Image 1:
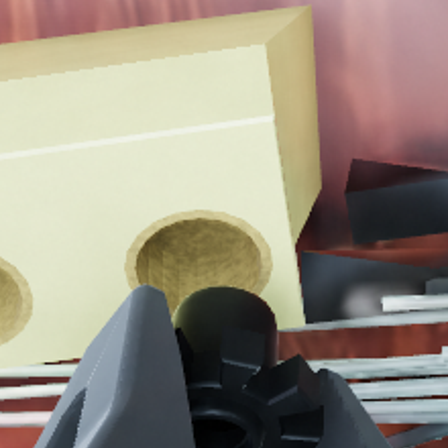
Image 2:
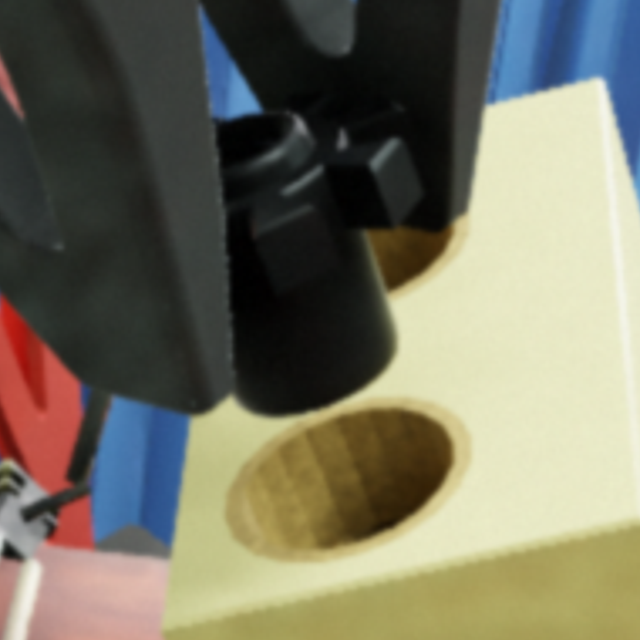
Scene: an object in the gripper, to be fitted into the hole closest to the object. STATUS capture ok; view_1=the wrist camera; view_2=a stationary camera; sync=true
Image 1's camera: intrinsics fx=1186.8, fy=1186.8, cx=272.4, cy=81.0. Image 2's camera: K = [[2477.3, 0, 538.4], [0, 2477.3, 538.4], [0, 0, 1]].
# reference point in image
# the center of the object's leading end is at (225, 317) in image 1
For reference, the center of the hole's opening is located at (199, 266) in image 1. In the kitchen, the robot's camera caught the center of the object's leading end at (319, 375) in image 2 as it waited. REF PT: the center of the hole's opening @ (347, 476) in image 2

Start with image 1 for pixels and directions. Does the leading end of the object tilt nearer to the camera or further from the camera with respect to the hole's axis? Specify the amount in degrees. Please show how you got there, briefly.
If it were straight, the object would be seen about 45° from end-on
It's seen about 48° from end-on
Its back end leans 48 - 45 = 3° further from the camera, so its leading end points nearer to the camera
Final answer: 3 degrees nearer
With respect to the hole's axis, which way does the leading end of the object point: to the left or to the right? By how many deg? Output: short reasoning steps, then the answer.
Leading end at (225, 317)
20 mm back along its center line: (213, 443)
If it were straight, that would be at (232, 437)
The difference has a component of 20.1 px to the left
At about 8.38 px/mm, that's 20.1 / 8.38 = 2.4 mm
Its back end leans asin(2.4 / 20) = 7° that way, so its leading end points to the right
Final answer: 7 degrees right
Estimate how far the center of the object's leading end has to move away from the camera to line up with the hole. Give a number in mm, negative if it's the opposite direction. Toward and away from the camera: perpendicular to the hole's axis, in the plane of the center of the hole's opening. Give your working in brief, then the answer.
Image 1: leading end at (225, 317), hole at (199, 266)
Image 2: leading end at (319, 375), hole at (347, 476)
Let g be the gap along the axis, d the offset away from image 1's camera, and s the offset to the right in image 1
s ≈ 3.4 mm
In image 1 it looks 6.8 mm out along the axis: 0.68 g + 0.74 d - 0.01 s = 6.8
In image 2 it looks 0.8 mm across the axis (right is positive): -0.93 d - 0.36 s = 0.8
Solving: g = 12.4 mm, d = -2.2 mm
Final answer: 2.2
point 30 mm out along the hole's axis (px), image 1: (204, 434)
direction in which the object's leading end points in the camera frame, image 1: [0.05, -0.60, 0.80]
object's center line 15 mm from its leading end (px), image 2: (250, 204)
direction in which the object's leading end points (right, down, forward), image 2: [0.30, 0.81, 0.50]
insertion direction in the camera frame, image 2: [0.26, 0.75, 0.61]
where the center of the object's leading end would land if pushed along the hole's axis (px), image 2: (367, 499)
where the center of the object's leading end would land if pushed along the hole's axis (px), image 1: (222, 253)
